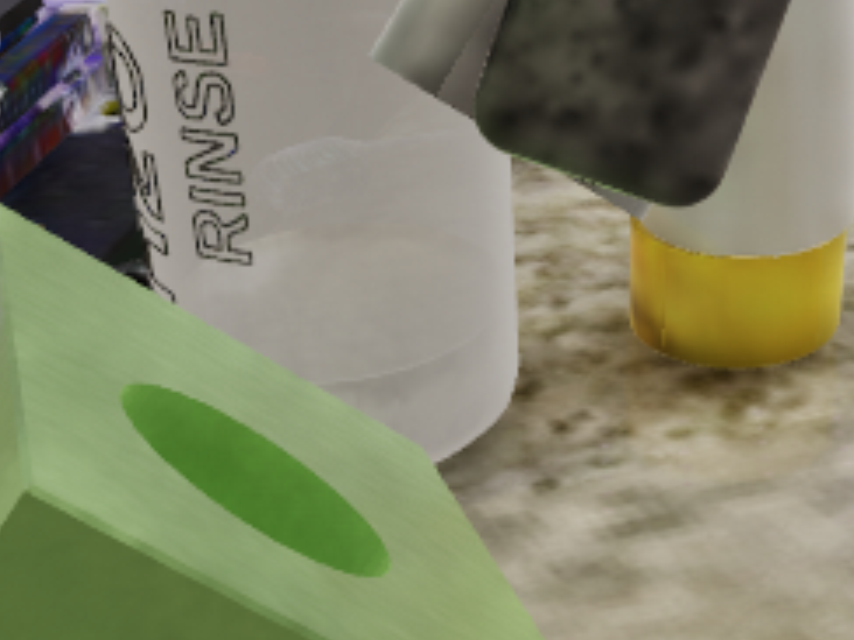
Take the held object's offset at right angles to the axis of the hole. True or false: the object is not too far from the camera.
False

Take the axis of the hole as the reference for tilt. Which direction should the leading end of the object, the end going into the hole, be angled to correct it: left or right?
left

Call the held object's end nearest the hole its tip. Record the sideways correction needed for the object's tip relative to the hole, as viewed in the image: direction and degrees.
Left, 3°

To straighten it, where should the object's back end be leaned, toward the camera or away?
It should be leaned toward the camera.

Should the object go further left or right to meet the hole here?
left

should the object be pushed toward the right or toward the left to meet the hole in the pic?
toward the left

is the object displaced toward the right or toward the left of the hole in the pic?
toward the right
